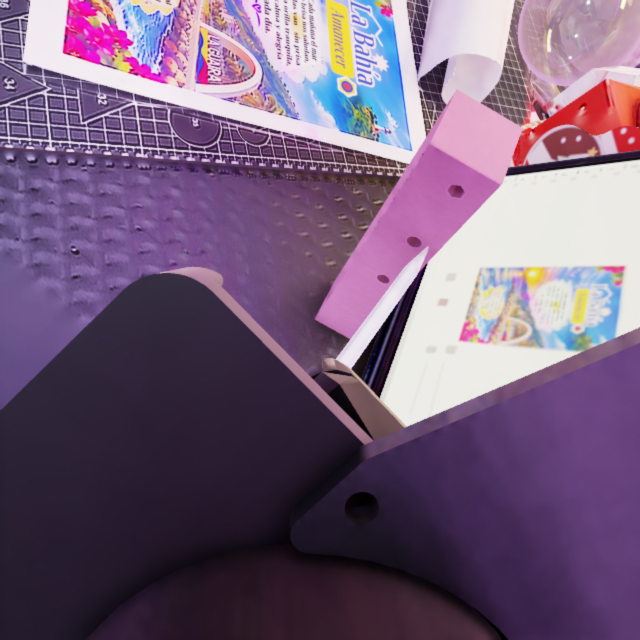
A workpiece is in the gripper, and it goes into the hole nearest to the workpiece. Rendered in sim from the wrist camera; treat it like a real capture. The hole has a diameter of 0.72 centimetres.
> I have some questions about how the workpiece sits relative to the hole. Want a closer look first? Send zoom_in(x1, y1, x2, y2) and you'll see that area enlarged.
zoom_in(390, 210, 490, 310)
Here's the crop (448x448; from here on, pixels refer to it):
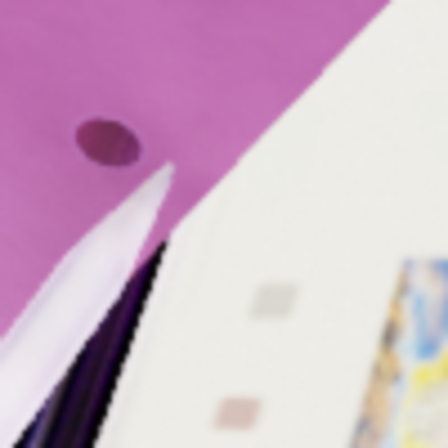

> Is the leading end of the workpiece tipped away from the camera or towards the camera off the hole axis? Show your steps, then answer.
If it were straight, the workpiece would be seen about 50° from end-on
It's seen about 40° from end-on
Its back end leans 50 - 40 = 10° towards the camera, so its leading end points away from the camera
Answer: away

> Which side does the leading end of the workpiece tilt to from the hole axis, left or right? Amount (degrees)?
right, 8°

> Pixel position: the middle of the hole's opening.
[108, 143]

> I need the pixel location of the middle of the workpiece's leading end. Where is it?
[170, 167]

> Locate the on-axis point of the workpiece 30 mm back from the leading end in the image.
[46, 339]

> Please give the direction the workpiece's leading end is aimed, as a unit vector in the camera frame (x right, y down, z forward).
[0.52, -0.62, 0.59]

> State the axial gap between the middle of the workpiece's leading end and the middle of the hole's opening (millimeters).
0.6 mm

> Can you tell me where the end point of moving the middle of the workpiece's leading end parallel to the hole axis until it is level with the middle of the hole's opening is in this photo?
[172, 163]
